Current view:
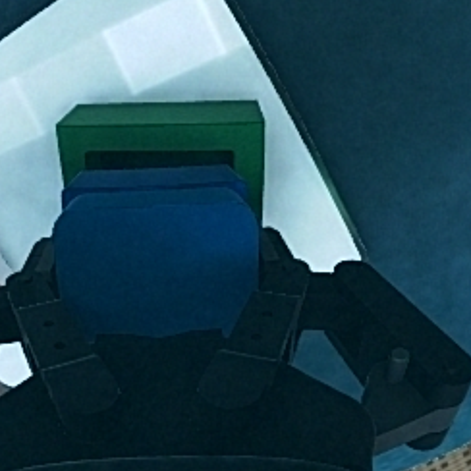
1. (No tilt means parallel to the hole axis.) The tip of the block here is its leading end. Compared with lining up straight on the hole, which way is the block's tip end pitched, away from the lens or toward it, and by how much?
Away from the lens, 16°
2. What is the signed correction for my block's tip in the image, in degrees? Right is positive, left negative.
4°
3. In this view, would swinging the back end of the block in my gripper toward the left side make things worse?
No
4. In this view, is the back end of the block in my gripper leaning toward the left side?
No
